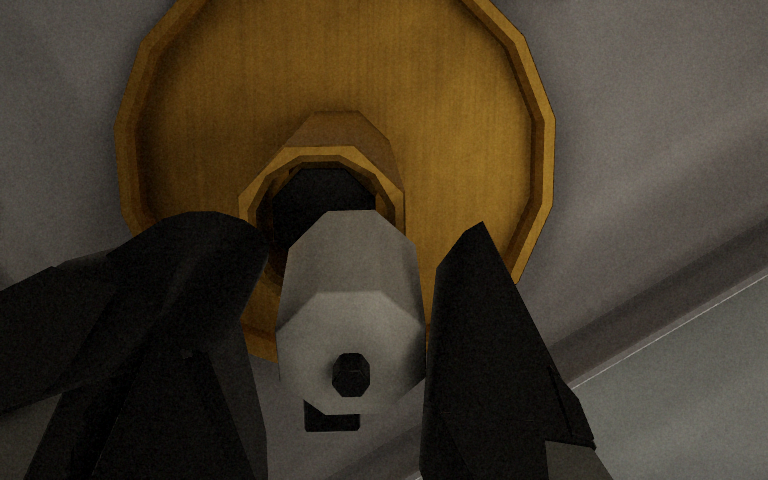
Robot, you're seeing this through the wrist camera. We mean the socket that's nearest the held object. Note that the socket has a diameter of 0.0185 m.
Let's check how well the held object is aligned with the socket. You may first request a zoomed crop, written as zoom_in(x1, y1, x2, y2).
zoom_in(100, 50, 430, 380)
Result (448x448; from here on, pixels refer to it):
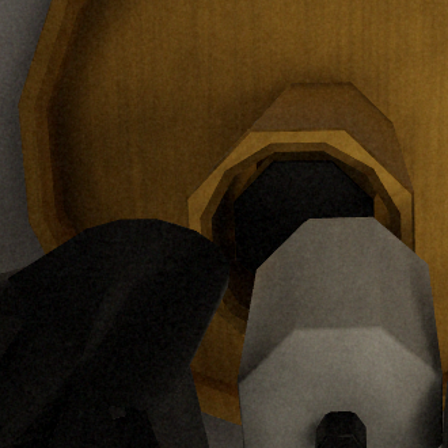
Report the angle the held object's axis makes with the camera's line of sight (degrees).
28°
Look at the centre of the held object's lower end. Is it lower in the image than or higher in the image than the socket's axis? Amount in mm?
lower, 2.9 mm
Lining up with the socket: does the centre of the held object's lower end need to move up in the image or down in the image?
up
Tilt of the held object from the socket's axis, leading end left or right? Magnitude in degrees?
0°
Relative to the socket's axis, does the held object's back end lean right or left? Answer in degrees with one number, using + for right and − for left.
0
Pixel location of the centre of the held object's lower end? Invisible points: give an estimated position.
[344, 282]
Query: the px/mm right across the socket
9.9
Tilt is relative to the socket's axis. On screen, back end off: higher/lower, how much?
Lower, 14°
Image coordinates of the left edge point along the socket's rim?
[205, 242]
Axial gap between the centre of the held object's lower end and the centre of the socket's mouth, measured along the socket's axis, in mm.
Can't tell exactly when looking along the axis: roughly 0 to 8 mm. A side view would help.
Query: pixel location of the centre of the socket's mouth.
[301, 242]
